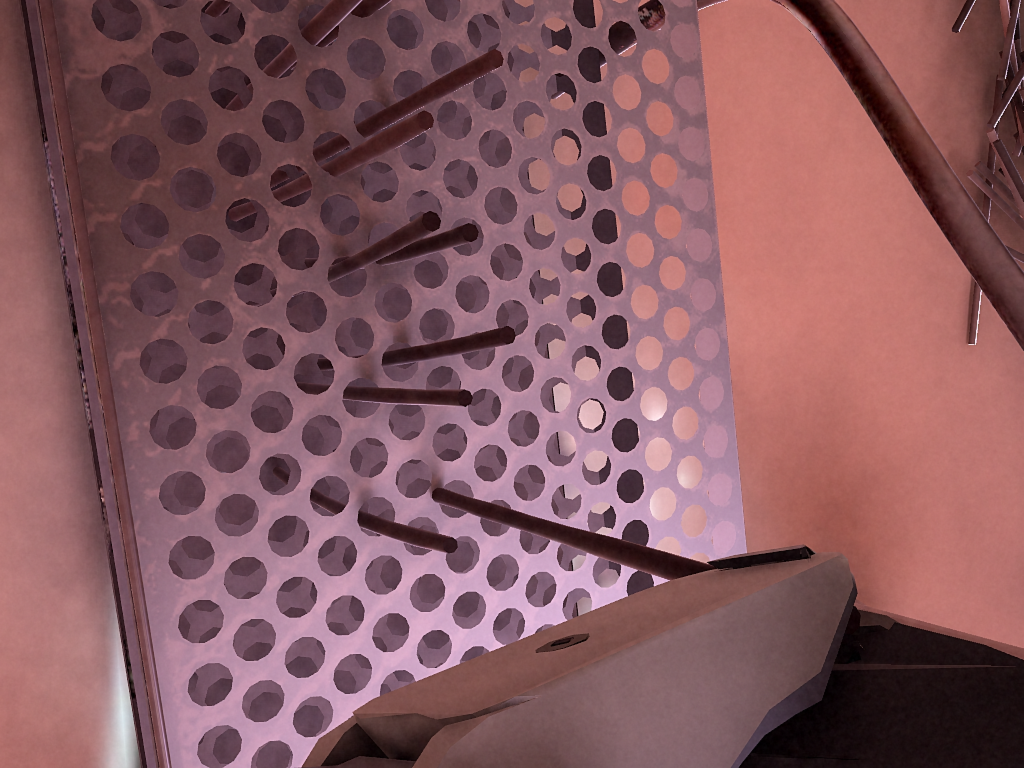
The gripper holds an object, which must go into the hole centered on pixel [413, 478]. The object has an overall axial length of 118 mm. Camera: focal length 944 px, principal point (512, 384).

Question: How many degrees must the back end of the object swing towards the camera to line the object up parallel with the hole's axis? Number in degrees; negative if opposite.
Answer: -7

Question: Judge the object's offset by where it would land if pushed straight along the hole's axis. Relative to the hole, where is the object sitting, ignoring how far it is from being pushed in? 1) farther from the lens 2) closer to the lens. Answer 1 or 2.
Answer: 1

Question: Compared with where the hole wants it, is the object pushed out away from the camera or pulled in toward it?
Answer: Pushed out
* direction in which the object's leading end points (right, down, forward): [-0.39, 0.01, 0.92]
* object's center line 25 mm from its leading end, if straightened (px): (497, 512)
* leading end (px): (438, 495)
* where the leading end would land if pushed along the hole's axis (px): (438, 495)

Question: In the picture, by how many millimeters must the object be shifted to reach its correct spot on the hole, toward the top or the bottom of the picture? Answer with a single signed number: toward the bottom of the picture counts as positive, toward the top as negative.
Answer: -1.8 mm

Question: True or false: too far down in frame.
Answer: True
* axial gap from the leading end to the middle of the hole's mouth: 0.3 mm
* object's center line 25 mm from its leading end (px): (482, 508)
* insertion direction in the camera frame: [-0.50, -0.02, 0.87]
